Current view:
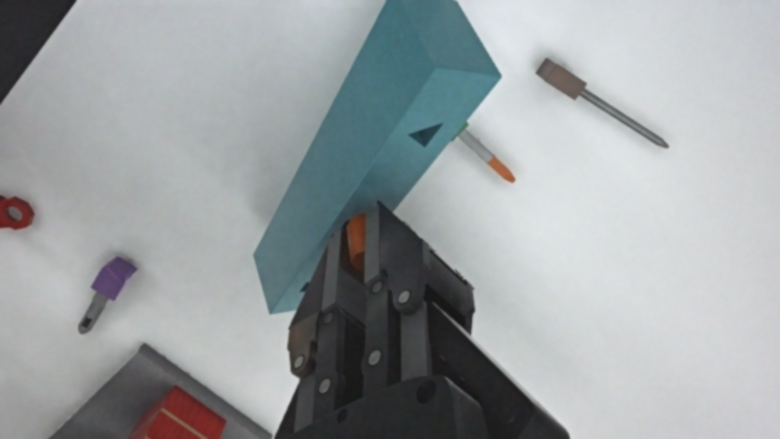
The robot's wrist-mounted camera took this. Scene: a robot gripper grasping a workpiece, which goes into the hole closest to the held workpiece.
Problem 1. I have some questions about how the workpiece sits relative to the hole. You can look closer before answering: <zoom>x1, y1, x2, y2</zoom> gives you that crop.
<zoom>310, 160, 420, 270</zoom>
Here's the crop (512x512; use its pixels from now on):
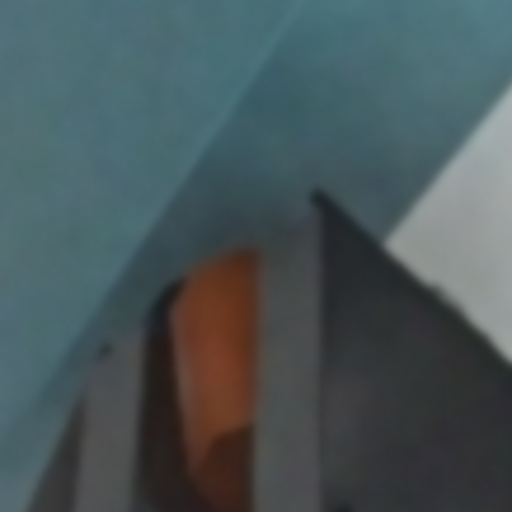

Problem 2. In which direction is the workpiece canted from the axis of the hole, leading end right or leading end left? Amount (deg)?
right, 9°

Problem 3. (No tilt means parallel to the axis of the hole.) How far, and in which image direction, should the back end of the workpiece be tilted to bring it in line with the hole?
9° to the right

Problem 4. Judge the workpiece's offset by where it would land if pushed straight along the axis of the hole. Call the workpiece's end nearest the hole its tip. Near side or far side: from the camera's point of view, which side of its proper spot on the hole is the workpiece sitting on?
Near side

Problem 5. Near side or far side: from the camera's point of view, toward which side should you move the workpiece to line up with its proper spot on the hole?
Far side

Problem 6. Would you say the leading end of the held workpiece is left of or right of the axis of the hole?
right

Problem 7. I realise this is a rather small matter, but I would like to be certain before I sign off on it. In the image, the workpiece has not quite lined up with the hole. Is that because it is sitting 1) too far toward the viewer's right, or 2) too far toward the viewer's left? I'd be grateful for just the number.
1

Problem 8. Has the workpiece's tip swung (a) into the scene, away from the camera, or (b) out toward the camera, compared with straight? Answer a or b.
a

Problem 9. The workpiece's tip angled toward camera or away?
away

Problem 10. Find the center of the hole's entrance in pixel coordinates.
(227, 299)

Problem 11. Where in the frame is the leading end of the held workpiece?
(250, 301)

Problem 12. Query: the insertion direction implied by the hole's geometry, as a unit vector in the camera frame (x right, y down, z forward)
[-0.35, -0.84, 0.42]

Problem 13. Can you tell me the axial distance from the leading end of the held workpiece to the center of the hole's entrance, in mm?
4.0 mm

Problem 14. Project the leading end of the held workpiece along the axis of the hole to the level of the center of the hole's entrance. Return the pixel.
(234, 259)

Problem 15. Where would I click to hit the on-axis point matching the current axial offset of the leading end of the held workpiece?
(242, 339)
